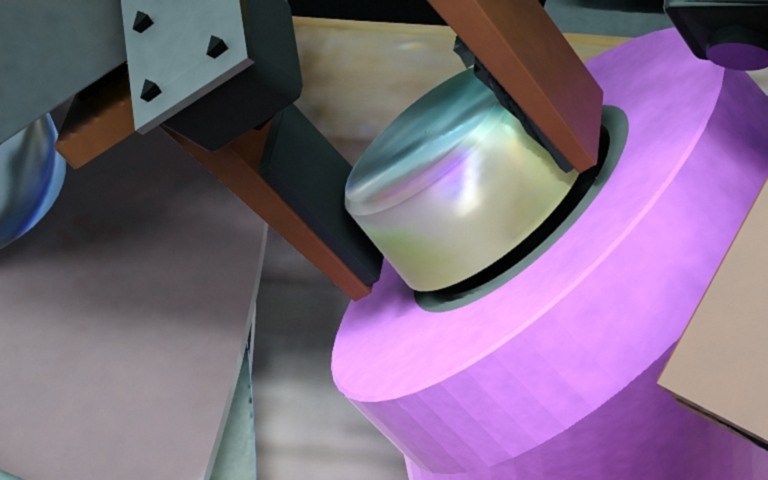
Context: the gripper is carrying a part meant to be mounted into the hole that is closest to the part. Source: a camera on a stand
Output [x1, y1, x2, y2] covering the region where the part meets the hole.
[350, 90, 690, 430]
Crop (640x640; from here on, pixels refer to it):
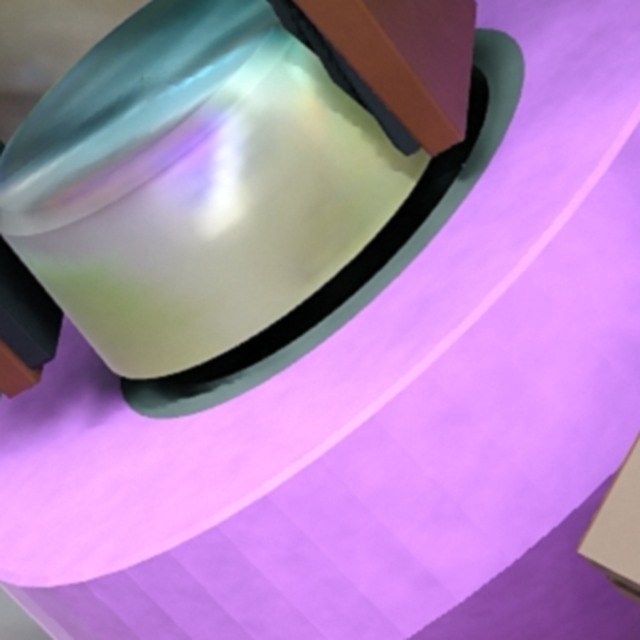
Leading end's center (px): (270, 229)
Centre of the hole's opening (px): (318, 220)
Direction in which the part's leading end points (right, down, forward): [0.61, 0.73, 0.31]
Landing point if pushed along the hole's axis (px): (291, 251)
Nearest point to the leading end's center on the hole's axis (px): (298, 198)
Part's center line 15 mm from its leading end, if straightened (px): (180, 135)
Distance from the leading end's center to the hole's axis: 5 mm
